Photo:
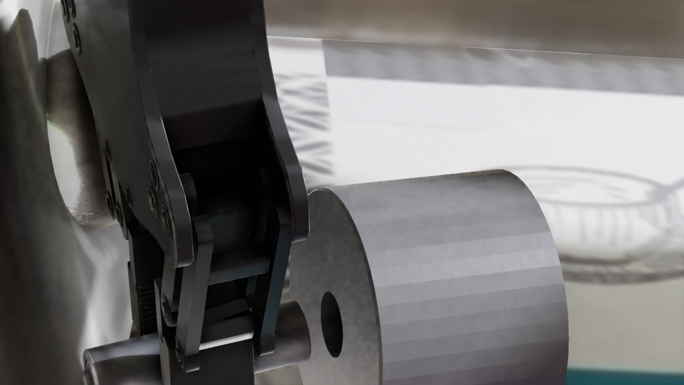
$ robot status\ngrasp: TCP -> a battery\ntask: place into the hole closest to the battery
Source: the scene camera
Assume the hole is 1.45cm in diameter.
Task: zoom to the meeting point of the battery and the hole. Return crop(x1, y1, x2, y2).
crop(50, 25, 410, 385)
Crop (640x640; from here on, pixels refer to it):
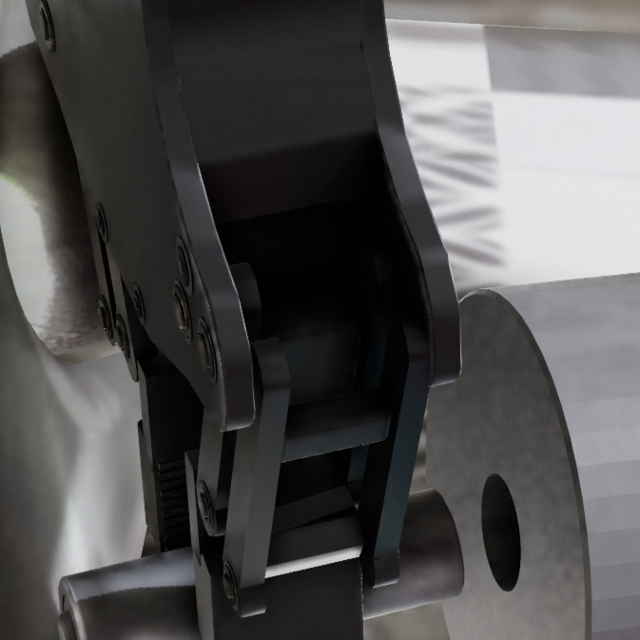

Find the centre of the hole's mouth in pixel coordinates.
(500, 532)

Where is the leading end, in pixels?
(447, 541)

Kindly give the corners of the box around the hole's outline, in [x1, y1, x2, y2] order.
[481, 473, 520, 592]

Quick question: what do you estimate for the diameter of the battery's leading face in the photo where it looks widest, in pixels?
111

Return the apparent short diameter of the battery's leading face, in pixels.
27

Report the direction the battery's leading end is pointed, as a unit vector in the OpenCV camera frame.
[0.94, -0.21, 0.28]

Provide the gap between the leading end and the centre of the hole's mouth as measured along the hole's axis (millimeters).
6.9

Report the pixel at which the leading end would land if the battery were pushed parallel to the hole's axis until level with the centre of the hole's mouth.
(501, 534)

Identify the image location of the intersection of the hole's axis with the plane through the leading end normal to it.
(446, 539)

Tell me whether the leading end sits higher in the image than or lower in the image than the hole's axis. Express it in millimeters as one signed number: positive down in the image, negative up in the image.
0.2

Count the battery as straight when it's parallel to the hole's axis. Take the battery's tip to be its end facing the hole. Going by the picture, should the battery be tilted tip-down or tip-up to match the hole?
tip-down

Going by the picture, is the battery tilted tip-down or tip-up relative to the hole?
tip-up

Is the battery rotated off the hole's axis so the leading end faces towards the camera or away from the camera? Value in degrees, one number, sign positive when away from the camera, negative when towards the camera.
-3
